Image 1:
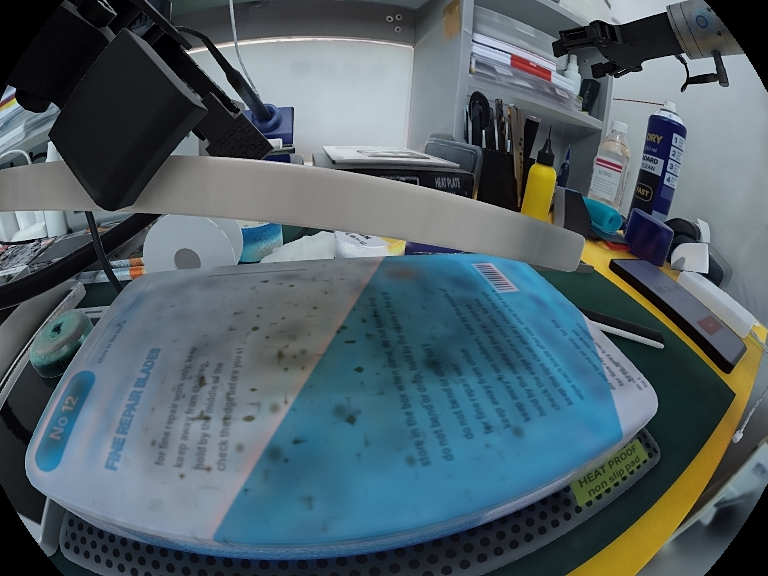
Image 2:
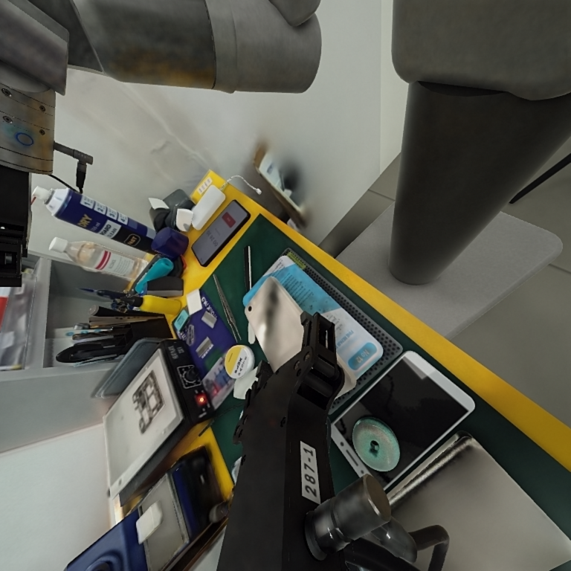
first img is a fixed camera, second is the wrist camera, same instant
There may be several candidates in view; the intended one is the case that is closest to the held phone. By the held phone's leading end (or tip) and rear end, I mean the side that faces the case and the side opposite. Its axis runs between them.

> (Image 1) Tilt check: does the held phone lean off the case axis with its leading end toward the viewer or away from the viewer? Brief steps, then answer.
Leading end at (258, 197)
10 mm back along its center line: (263, 157)
If it were straight, that would be at (255, 157)
The difference has a component of 0.9 px away from the viewer
At about 0.61 px/mm, that's 0.9 / 0.61 = 1.5 mm
Its rear end leans asin(1.5 / 10) = 9° that way, so its leading end points toward the viewer
Final answer: toward
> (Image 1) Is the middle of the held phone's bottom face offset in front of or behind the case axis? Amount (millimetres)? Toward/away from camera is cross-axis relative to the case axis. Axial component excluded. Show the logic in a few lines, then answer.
Image 1: leading end at (258, 197), case at (336, 340)
Image 2: leading end at (288, 336), case at (298, 320)
Let g be the gap along the axis, d the offset away from image 1's camera, and s the offset to the right in image 1
s ≈ -17.0 mm
In image 1 it looks 34.6 mm out along the axis: 0.74 g + 0.66 d + 0.09 s = 34.6
In image 2 it looks 19.5 mm across the axis (down is positive): 0.88 d - 0.47 s = 19.5
Solving: g = 37.2 mm, d = 13.1 mm
Final answer: behind, 13.1 mm
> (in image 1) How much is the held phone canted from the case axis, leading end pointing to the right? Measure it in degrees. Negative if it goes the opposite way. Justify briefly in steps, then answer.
Leading end at (258, 197)
10 mm back along its center line: (263, 157)
If it were straight, that would be at (255, 157)
The difference has a component of 7.8 px to the right
At about 4.09 px/mm, that's 7.8 / 4.09 = 1.9 mm
Its rear end leans asin(1.9 / 10) = 11° that way, so its leading end points to the left
Final answer: -11
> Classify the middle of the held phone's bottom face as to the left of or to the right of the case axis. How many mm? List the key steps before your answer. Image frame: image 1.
Leading end at (258, 197), case at (336, 340)
Gap along the axis ≈ 37.1 mm
Pushed straight on, it lands at (275, 319)
Its miss has a component of 58.6 px to the left
Scale that way ≈ 3.44 px/mm
Offset = 58.6 / 3.44 = 17.0 mm
Final answer: left, 17.0 mm
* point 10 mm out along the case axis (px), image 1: (335, 310)
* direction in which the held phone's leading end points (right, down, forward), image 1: [-0.20, 0.92, 0.34]
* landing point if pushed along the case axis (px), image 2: (300, 336)
